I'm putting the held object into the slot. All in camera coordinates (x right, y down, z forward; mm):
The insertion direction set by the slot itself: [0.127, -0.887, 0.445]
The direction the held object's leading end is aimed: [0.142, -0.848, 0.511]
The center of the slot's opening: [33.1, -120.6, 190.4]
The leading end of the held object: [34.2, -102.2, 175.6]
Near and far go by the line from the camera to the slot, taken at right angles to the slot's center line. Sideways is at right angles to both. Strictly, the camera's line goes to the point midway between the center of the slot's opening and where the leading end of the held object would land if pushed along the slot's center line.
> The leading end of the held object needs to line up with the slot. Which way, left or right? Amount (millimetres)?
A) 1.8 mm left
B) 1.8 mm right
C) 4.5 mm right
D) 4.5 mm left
D
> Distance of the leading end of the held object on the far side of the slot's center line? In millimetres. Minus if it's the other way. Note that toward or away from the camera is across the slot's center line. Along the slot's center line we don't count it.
-4.6
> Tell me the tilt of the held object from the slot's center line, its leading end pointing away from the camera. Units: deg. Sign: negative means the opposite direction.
4
